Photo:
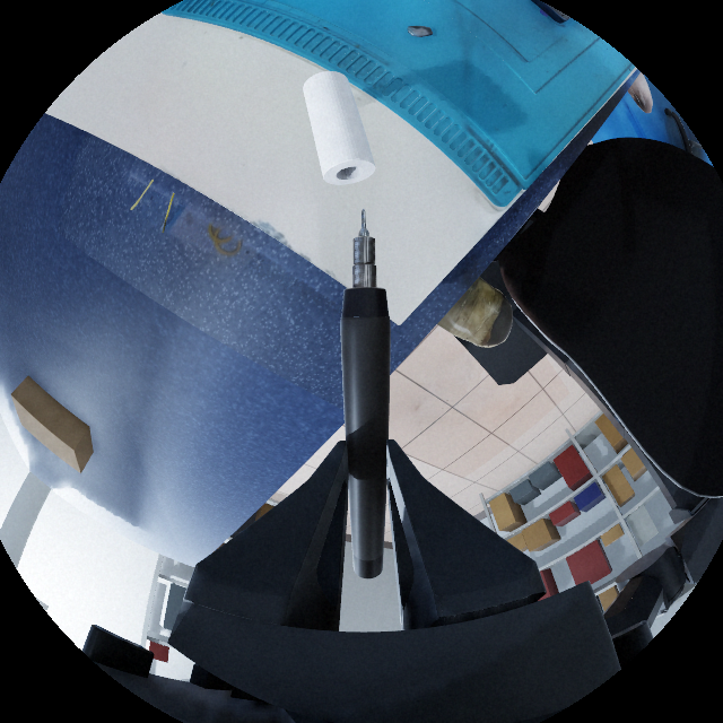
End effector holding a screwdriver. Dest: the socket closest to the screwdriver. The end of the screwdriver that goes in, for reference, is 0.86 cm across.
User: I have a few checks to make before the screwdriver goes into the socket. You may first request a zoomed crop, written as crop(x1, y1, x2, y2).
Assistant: crop(280, 130, 460, 310)
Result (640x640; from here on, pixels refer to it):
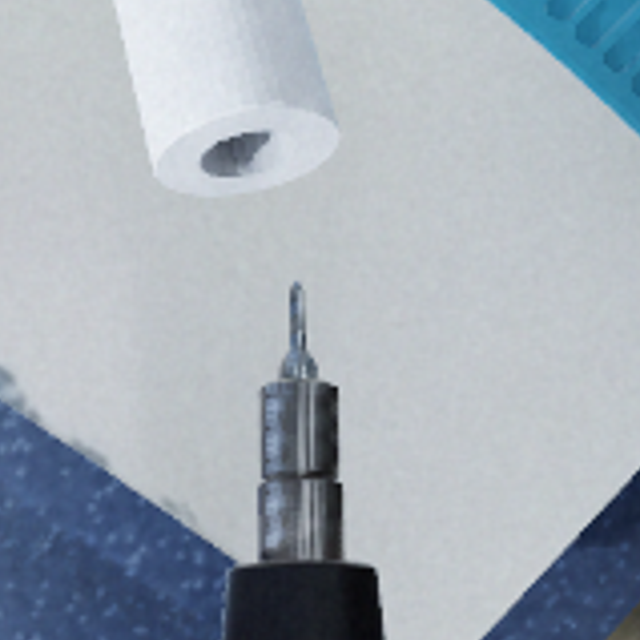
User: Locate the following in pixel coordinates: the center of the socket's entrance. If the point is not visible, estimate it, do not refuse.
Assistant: [247, 154]
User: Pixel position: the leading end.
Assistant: [296, 280]
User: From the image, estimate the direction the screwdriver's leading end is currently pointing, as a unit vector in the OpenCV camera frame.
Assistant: [-0.02, -0.98, -0.21]
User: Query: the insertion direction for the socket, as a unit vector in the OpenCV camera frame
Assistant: [-0.22, -0.96, -0.19]
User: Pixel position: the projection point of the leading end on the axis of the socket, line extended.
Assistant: [280, 283]
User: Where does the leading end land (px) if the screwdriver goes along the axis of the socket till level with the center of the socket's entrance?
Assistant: [263, 152]
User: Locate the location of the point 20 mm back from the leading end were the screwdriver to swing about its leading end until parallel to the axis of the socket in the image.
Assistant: [339, 461]
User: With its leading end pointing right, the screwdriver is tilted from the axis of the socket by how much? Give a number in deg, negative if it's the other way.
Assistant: 11
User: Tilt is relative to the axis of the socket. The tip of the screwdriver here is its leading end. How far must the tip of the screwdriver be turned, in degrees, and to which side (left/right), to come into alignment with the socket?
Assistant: 11 degrees, left
